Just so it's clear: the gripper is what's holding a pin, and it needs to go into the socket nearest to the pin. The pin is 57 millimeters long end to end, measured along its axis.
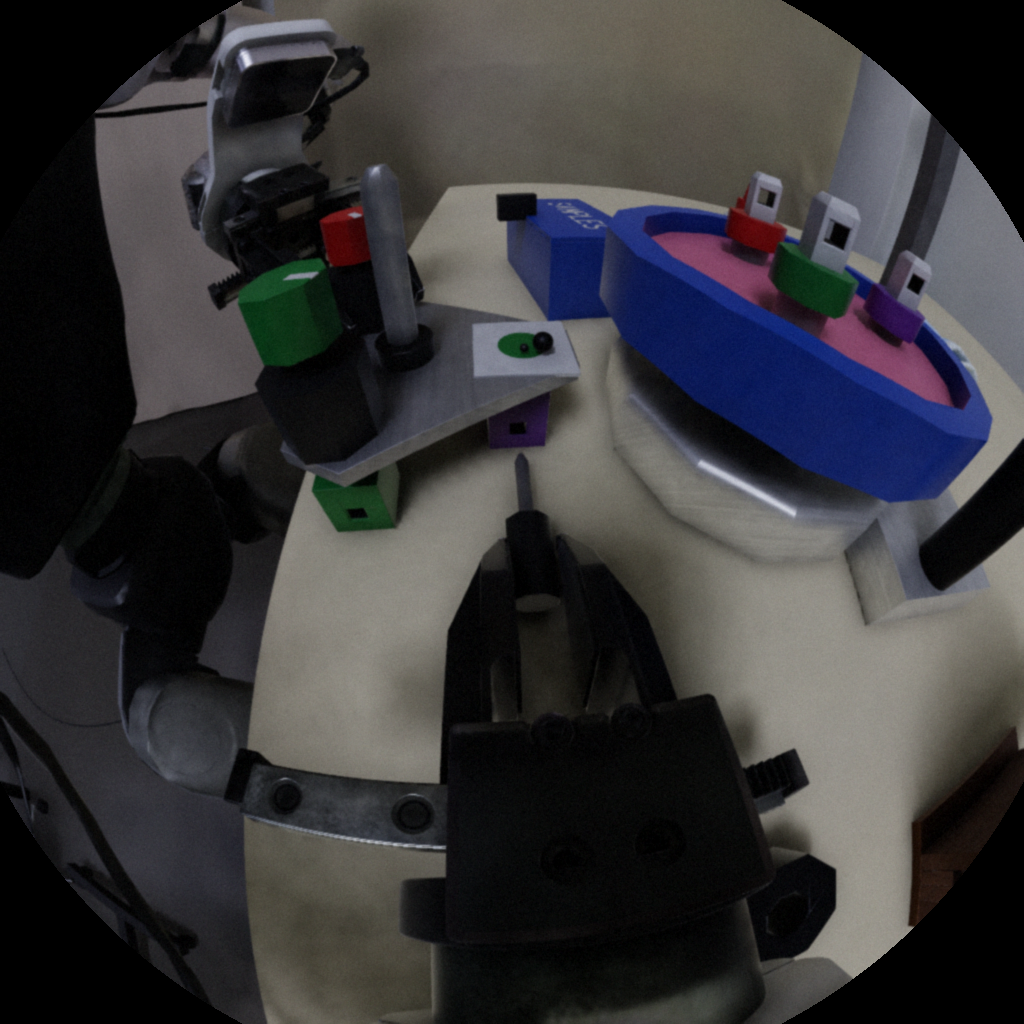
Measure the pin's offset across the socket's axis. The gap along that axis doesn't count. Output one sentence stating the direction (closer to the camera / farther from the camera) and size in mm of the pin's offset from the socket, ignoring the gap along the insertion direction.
The pin is 2.4 mm farther from the camera.
